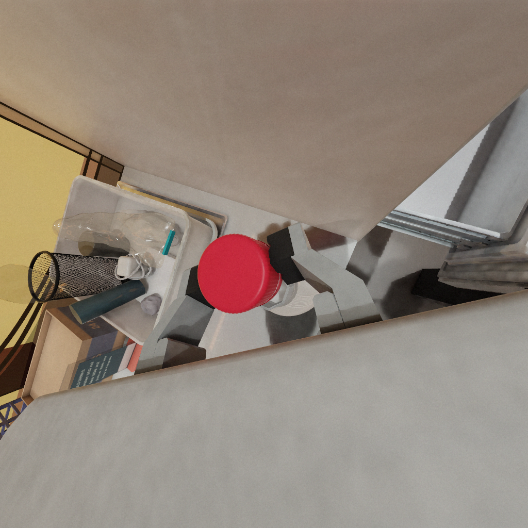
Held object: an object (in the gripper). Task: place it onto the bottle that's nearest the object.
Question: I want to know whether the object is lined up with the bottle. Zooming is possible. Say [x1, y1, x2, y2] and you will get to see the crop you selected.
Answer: [190, 220, 320, 350]
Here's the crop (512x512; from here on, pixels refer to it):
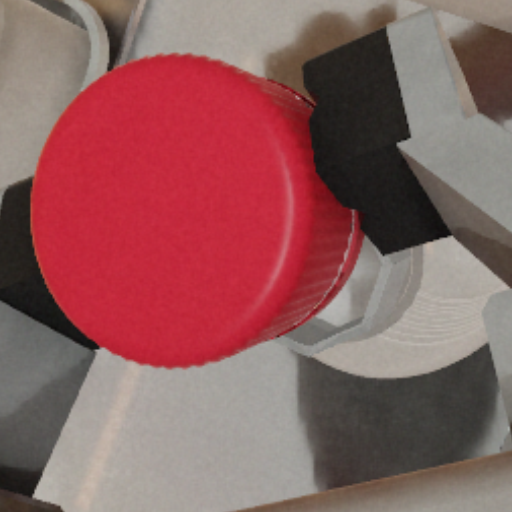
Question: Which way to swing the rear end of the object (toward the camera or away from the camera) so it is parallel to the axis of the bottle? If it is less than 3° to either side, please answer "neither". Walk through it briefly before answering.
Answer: If it were straight, the object would be seen about 23° from end-on
It's seen about 22° from end-on
Its rear end leans 23 - 22 = 1° toward the camera, so its leading end points away from the camera
Final answer: neither
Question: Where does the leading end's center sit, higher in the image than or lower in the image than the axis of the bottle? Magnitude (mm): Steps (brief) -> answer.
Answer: Leading end at (240, 208), bottle at (304, 266)
Gap along the axis ≈ 20.0 mm
Pushed straight on, it lands at (292, 206)
Its miss has a component of 60.5 px up in the image
Scale that way ≈ 6.8 px/mm
Offset = 60.5 / 6.8 = 8.9 mm
Final answer: higher, 8.9 mm
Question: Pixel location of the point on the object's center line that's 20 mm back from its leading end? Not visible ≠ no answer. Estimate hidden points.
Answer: (162, 209)
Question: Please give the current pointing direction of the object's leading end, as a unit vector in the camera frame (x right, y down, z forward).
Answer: [0.31, 0.04, 0.95]
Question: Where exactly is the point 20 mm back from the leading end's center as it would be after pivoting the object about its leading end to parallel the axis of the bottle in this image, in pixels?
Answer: (160, 211)
